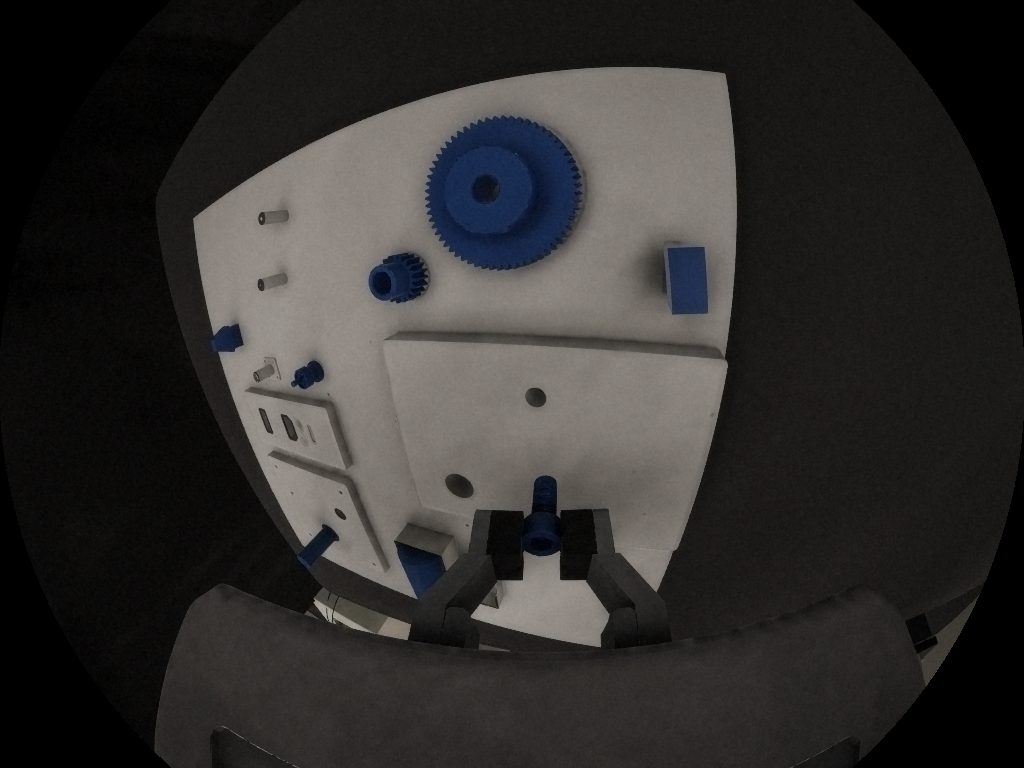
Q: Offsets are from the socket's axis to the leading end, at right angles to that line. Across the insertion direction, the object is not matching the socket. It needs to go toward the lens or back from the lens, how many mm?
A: Toward the lens, 12.7 mm.
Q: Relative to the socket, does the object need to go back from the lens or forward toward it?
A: Forward toward the lens, 12.7 mm.
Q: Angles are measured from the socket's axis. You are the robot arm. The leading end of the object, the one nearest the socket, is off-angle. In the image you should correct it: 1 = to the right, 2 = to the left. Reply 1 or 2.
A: 1
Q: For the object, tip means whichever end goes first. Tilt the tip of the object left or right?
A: Right
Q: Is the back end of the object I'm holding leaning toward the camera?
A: Yes.
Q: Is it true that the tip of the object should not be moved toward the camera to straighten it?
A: No
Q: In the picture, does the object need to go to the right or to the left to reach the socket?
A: It needs to go to the left.
